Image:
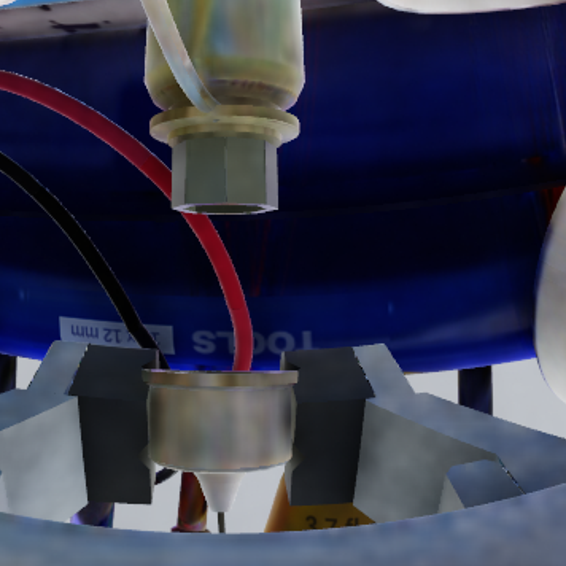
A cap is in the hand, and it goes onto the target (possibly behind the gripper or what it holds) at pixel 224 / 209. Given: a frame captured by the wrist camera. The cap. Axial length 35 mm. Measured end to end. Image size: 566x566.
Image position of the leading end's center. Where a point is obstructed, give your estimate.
[220, 372]
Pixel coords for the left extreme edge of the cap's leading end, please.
[142, 369]
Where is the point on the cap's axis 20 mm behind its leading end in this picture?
[220, 515]
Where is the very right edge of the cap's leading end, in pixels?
[297, 371]
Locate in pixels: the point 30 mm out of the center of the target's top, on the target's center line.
[227, 433]
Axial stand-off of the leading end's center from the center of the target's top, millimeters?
22 mm
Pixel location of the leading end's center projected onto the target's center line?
[226, 374]
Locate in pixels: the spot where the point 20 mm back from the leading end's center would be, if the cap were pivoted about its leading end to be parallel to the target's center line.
[222, 510]
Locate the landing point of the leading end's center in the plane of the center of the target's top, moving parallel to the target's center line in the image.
[219, 210]
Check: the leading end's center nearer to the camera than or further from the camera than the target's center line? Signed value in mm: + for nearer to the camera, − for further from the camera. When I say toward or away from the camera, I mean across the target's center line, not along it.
-2
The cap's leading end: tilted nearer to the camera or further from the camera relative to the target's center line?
Further
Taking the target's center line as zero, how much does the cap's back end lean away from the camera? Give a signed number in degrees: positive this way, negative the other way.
-7
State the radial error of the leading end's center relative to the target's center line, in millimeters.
2 mm
